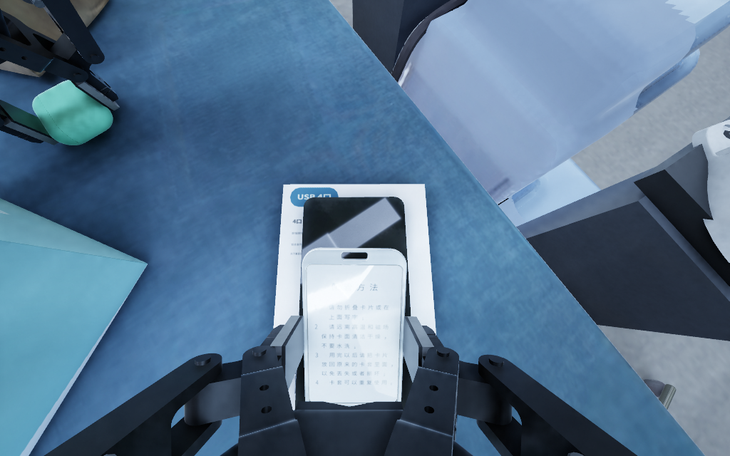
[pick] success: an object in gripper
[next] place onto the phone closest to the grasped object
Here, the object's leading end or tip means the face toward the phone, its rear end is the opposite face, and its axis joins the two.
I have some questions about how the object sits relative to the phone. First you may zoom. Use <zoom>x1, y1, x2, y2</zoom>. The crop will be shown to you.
<zoom>110, 66, 500, 456</zoom>
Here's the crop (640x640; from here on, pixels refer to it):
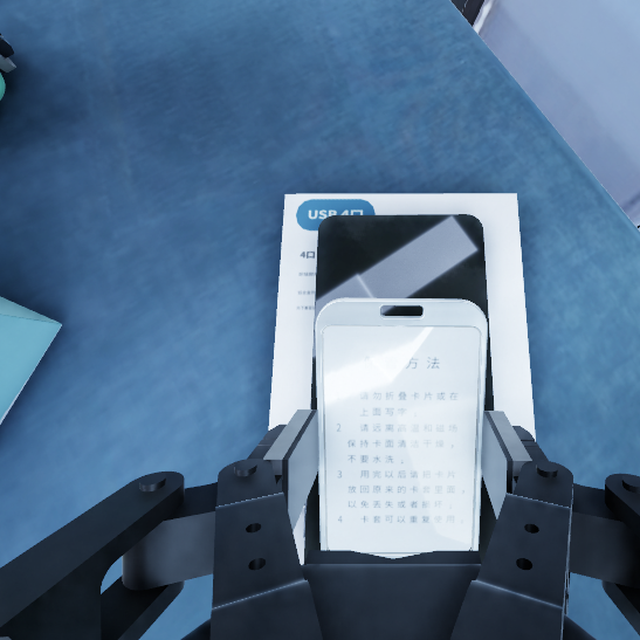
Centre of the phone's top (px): (402, 409)
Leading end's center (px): (401, 432)
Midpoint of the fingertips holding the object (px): (400, 441)
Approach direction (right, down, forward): [-0.03, 0.25, 0.97]
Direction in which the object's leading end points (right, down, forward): [-0.02, -0.16, 0.99]

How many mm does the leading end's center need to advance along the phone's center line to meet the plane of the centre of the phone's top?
Hard to tell when looking along the axis: probably 4 to 22 mm. A side view would settle it.
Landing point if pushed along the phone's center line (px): (401, 425)

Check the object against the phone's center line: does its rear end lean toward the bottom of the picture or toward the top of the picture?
Down

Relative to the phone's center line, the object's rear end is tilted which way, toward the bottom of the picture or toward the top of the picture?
Down

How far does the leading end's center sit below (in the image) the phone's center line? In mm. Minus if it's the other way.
6.2

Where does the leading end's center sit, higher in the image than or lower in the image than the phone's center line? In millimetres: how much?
Lower, 6.2 mm

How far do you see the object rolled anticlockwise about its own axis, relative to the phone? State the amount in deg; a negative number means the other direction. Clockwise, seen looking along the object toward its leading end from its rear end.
-1
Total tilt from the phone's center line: 24°
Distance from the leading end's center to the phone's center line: 6.2 mm
